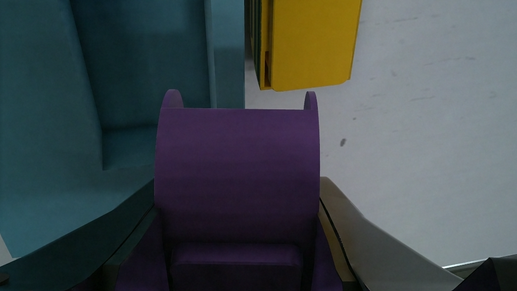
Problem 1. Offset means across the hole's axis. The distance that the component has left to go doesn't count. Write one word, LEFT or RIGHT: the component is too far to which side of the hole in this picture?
RIGHT
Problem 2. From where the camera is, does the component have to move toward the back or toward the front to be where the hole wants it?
front
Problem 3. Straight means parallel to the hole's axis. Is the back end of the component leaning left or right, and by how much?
Left, 12°
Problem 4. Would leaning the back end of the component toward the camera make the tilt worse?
Yes
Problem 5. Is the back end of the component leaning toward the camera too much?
Yes
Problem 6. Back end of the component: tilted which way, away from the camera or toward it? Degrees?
Toward the camera, 2°
